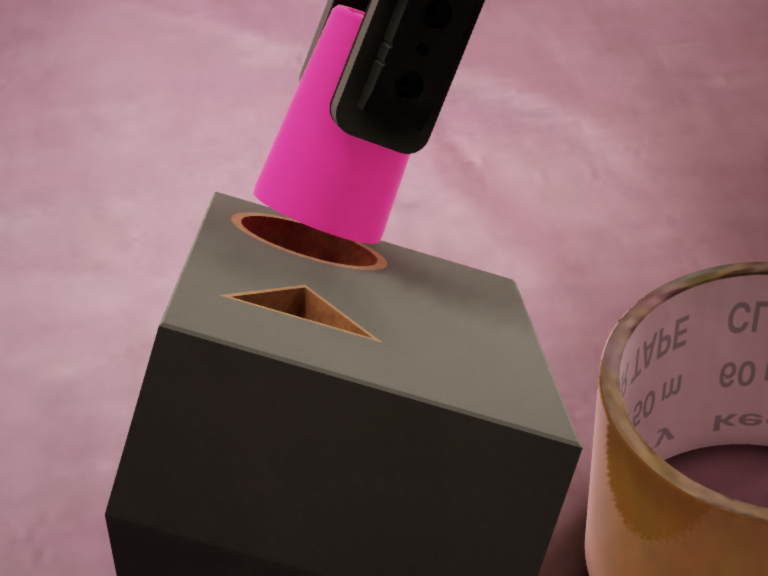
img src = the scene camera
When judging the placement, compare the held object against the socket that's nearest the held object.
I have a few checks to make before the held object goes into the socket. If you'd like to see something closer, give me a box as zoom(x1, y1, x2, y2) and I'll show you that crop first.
zoom(190, 80, 430, 320)
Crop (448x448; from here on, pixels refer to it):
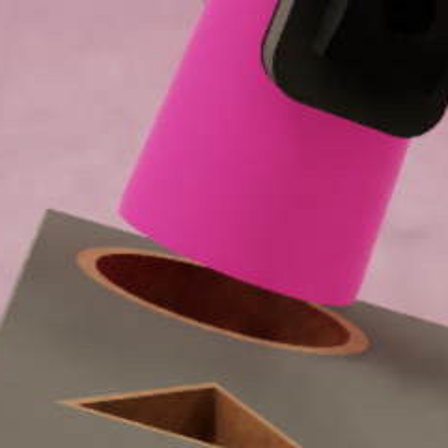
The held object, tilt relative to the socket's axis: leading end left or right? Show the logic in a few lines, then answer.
Leading end at (236, 253)
10 mm back along its center line: (266, 179)
If it were straight, that would be at (260, 177)
The difference has a component of 6.3 px right
At about 8.15 px/mm, that's 6.3 / 8.15 = 0.8 mm
Its rear end leans asin(0.8 / 10) = 5° that way, so its leading end points left
Answer: Left
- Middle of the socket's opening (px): (223, 299)
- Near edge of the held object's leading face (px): (230, 276)
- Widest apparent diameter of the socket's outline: 266 px
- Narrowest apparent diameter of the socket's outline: 56 px
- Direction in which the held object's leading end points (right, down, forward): [-0.37, 0.91, 0.20]
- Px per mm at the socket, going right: 8.1
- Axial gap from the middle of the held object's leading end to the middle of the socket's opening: 6.0 mm
